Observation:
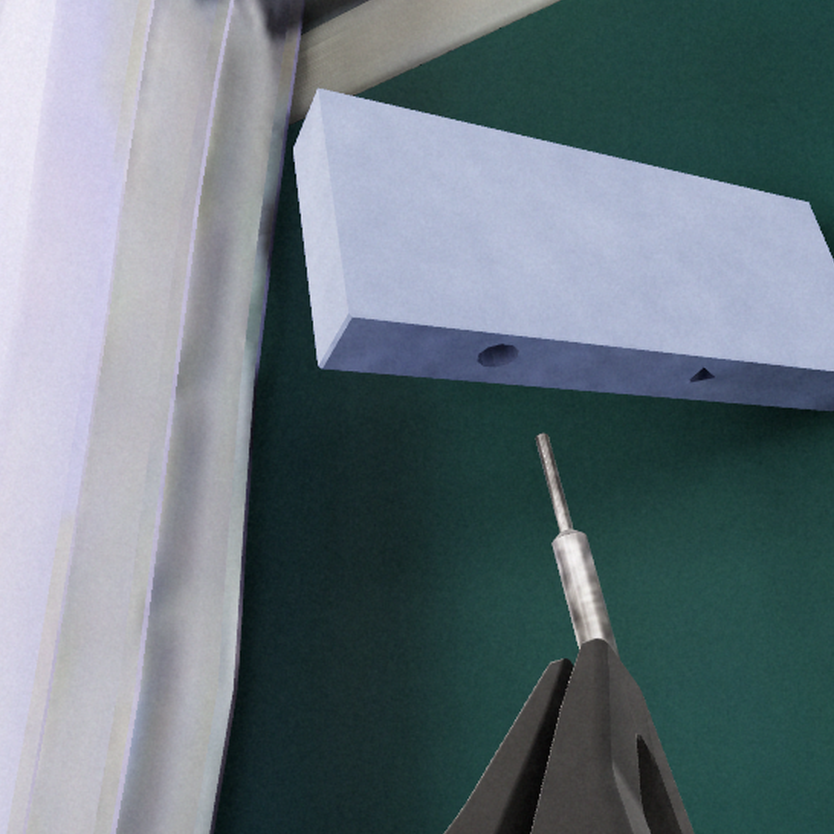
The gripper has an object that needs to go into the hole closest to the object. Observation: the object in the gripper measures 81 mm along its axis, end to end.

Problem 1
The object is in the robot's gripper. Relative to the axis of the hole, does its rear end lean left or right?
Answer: Right
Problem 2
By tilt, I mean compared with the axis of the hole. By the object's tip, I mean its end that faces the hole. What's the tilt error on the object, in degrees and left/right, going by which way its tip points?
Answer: 2° left
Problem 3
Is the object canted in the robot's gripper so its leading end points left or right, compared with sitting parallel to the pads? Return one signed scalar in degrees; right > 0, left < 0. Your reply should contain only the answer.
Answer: 0
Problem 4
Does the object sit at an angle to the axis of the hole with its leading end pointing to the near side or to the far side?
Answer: Near side
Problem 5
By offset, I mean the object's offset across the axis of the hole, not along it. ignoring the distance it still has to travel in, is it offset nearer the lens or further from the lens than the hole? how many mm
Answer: further from the lens, 2.4 mm
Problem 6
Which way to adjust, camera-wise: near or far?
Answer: Near.
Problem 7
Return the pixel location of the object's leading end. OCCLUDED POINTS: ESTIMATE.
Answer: (541, 434)
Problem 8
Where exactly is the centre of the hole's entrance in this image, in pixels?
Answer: (498, 355)
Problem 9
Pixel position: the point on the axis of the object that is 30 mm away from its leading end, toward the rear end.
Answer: (585, 602)
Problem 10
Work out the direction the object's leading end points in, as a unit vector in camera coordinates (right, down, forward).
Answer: [-0.24, -0.90, 0.37]
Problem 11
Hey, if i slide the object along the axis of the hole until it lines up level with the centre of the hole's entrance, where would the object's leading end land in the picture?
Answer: (523, 357)
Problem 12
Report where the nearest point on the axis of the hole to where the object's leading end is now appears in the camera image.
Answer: (515, 434)
